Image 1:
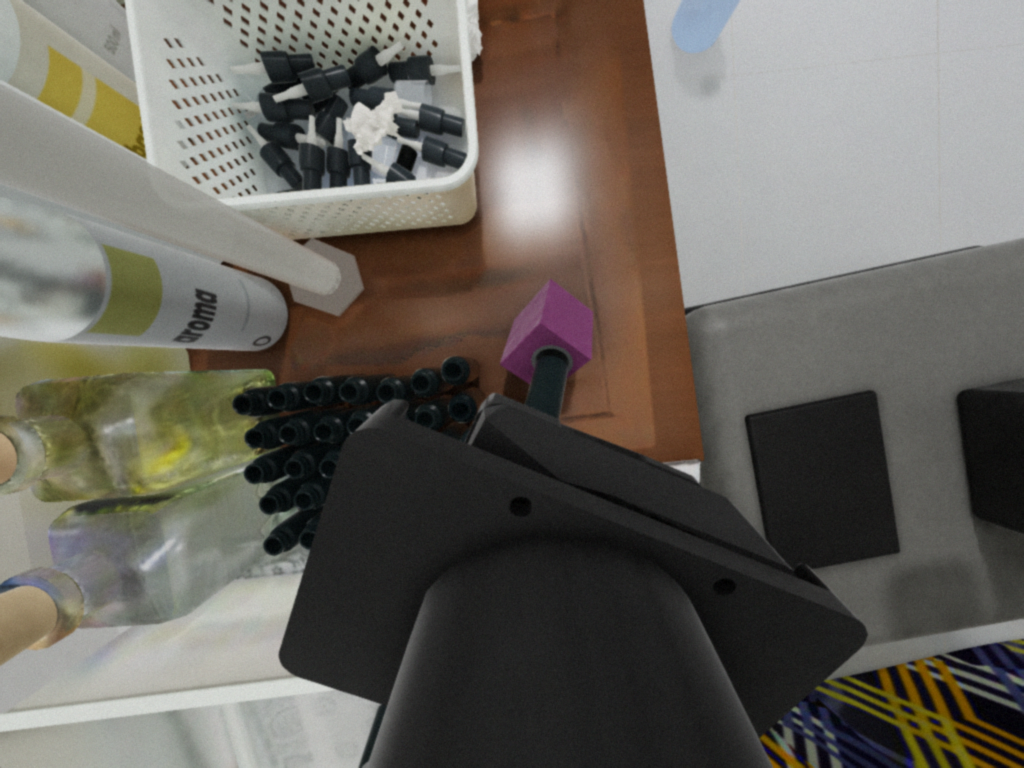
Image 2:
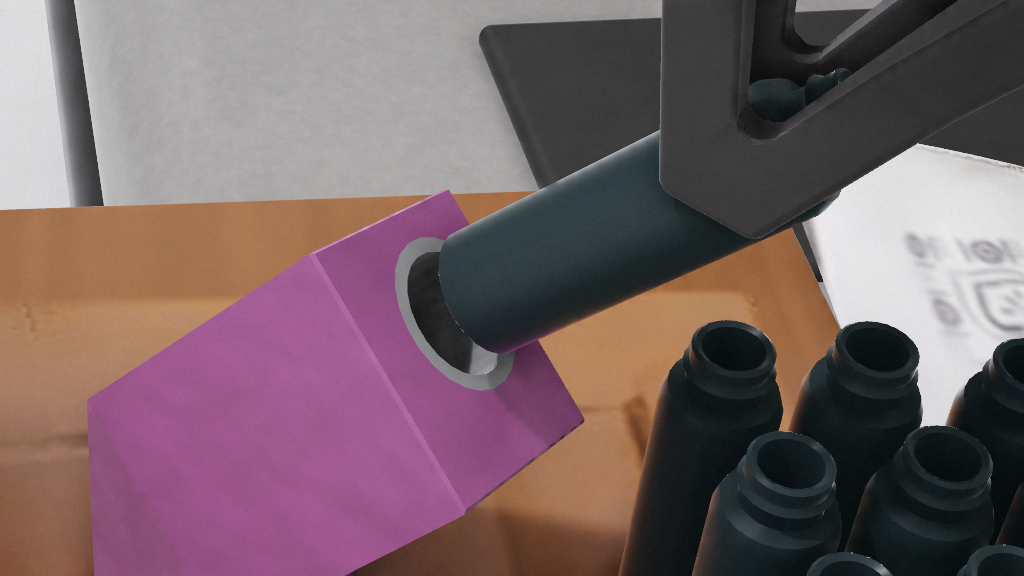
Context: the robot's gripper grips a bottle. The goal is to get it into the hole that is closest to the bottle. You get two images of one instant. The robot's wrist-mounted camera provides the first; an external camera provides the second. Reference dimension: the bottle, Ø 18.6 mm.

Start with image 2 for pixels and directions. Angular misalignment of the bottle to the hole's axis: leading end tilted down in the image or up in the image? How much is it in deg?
Up, 5 degrees
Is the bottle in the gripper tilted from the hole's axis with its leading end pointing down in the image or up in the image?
Up
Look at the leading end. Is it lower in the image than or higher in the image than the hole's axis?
Higher
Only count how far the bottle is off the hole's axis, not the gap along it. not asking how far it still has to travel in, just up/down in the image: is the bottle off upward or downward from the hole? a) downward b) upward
b
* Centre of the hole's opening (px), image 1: (551, 362)
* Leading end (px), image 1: (551, 367)
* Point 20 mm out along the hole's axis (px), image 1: (548, 385)
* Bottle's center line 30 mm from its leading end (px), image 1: (542, 407)
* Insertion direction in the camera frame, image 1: [0.19, -0.68, 0.71]
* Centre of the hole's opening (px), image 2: (456, 312)
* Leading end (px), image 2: (479, 293)
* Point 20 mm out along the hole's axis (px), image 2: (558, 252)
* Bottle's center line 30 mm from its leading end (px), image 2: (646, 214)
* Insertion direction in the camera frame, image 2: [-0.72, 0.42, 0.55]
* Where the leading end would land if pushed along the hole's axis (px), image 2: (453, 308)
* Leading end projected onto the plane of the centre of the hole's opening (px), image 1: (552, 361)
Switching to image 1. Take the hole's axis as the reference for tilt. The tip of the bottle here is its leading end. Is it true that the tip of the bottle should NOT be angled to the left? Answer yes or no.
no
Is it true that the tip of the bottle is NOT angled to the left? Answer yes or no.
yes
